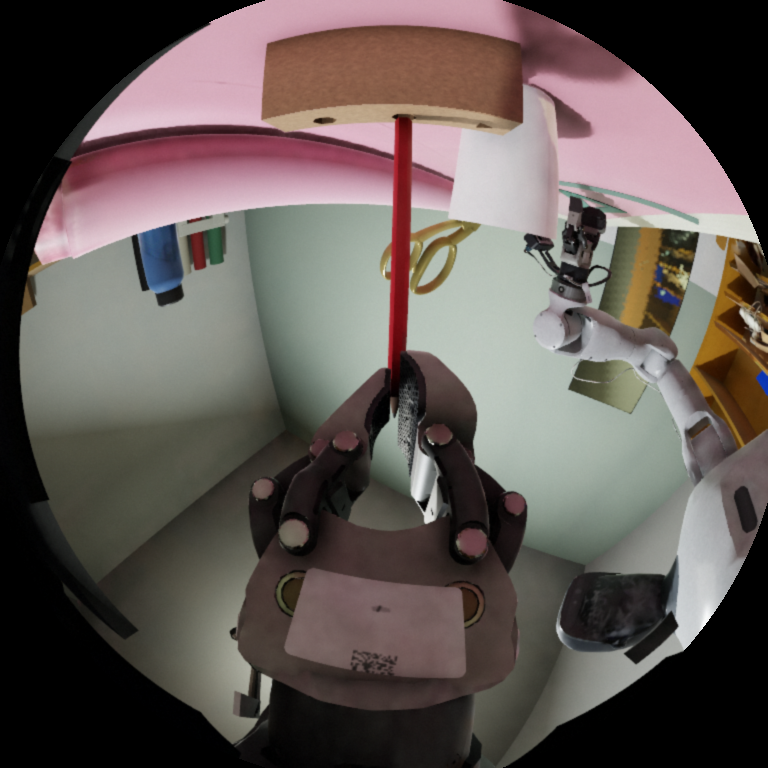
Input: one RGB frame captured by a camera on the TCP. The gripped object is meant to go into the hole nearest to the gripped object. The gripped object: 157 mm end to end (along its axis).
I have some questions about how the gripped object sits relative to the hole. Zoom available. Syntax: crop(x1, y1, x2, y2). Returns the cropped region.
crop(350, 90, 450, 190)
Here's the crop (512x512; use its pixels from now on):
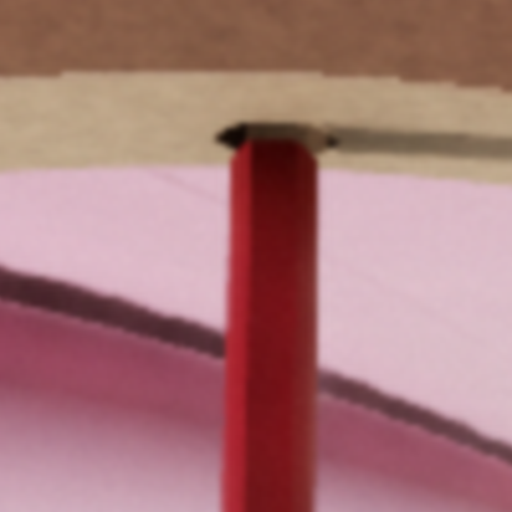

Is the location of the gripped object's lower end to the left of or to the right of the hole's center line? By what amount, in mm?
0.1 mm left

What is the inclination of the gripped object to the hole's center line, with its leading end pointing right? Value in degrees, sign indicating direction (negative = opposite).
0

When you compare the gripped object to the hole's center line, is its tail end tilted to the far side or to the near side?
Near side

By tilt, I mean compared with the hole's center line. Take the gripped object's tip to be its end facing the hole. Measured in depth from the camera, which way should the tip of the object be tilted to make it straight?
Toward the camera
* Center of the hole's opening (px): (276, 140)
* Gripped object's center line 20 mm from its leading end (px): (272, 311)
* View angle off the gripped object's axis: 54°
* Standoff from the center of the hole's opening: 2.9 mm
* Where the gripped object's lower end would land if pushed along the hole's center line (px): (274, 135)
